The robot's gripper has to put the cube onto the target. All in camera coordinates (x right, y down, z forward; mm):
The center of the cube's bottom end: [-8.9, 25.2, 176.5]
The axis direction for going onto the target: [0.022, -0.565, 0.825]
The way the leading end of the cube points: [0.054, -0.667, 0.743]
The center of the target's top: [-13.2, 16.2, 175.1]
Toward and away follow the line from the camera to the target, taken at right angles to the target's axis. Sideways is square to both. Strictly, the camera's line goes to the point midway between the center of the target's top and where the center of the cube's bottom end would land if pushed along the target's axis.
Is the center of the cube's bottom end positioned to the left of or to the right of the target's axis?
Right

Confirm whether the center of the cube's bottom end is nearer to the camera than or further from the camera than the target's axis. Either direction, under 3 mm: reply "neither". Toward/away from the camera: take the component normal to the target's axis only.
Further

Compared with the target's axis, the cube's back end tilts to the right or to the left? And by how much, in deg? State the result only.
Left, 1.0°

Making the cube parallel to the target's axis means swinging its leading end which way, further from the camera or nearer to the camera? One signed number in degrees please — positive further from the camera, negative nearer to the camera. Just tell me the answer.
7.6
